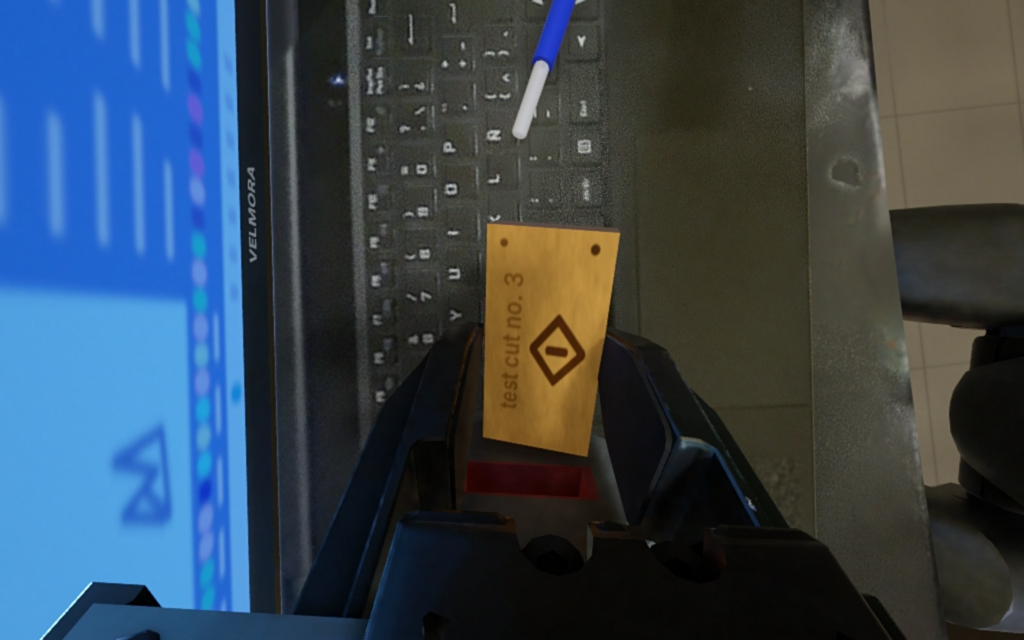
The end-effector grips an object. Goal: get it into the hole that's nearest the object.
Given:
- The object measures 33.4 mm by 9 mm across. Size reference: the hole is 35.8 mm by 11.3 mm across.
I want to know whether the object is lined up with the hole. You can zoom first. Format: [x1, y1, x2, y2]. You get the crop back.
[250, 160, 710, 620]
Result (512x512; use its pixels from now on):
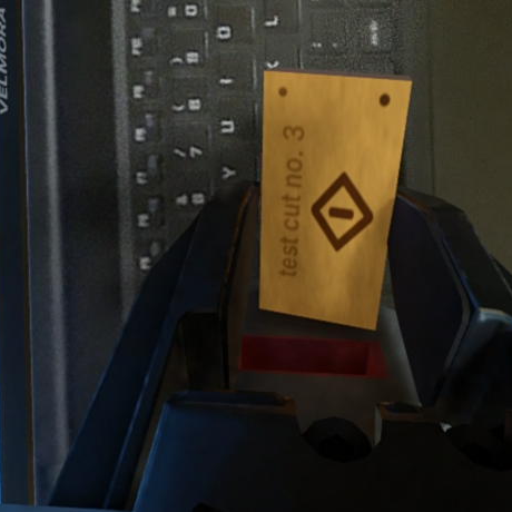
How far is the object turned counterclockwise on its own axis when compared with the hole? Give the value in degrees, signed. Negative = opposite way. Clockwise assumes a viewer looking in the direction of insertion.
-11.2
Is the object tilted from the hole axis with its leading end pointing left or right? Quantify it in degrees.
right, 0.5°
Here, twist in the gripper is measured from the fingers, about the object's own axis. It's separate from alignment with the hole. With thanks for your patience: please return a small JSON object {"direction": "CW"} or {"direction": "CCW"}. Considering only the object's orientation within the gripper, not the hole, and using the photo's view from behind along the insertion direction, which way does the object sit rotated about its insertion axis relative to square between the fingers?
{"direction": "CW"}
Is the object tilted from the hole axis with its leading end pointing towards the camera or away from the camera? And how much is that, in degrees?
away, 1.2°
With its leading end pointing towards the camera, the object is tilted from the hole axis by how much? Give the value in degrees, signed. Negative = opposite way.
-1.2
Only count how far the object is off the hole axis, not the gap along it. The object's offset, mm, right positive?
2.0 mm
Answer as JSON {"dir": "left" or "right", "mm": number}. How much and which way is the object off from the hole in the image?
{"dir": "right", "mm": 2.0}
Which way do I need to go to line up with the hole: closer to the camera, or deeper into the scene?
Closer to the camera.
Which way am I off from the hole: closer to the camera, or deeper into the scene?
Deeper into the scene.
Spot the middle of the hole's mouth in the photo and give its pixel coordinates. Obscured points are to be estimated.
x=306, y=355
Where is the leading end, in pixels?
x=318, y=309
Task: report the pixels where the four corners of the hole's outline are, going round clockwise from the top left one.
x=241, y=336, x=370, y=342, x=378, y=375, x=236, y=368
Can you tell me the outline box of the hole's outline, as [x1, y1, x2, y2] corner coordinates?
[236, 336, 378, 375]
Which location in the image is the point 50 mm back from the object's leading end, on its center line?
x=332, y=147
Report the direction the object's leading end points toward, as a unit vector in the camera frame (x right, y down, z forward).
[-0.04, 0.93, 0.37]
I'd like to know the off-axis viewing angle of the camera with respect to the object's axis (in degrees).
50.6°
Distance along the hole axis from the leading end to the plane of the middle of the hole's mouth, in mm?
3.3 mm
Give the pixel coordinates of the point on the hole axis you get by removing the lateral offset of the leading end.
x=307, y=345
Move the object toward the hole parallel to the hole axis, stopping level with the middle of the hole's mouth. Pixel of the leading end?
x=317, y=318
